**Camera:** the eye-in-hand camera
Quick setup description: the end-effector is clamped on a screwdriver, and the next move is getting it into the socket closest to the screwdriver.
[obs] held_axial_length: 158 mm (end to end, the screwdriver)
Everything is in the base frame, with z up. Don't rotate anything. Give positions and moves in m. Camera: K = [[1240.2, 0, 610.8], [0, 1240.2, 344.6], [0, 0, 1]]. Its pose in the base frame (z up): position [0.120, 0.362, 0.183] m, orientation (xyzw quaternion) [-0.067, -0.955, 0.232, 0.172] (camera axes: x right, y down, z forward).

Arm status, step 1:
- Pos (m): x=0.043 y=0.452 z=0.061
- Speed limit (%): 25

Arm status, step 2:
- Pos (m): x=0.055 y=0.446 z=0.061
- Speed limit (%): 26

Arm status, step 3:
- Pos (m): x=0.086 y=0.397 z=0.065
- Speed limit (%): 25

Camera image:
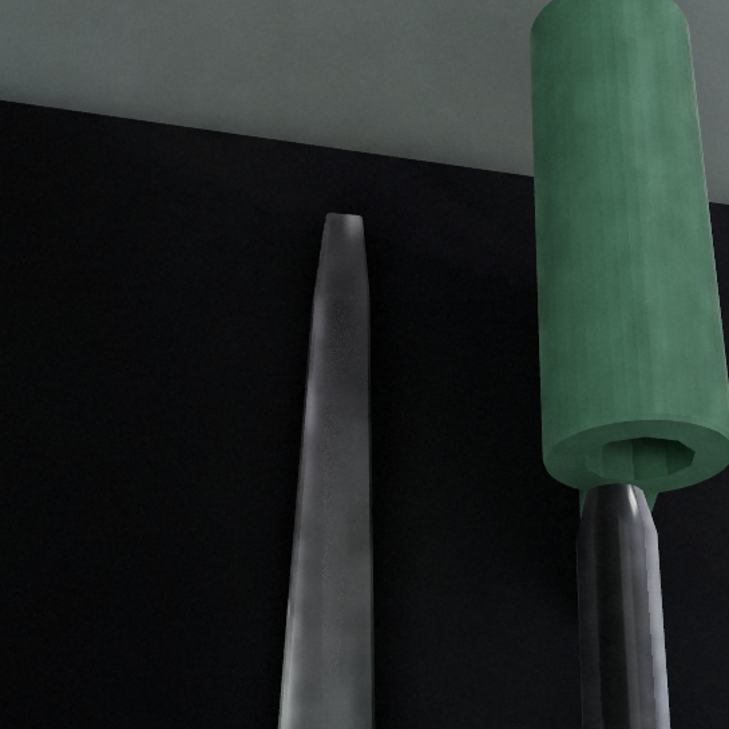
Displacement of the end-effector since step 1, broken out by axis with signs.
x=0.043 y=-0.055 z=0.004
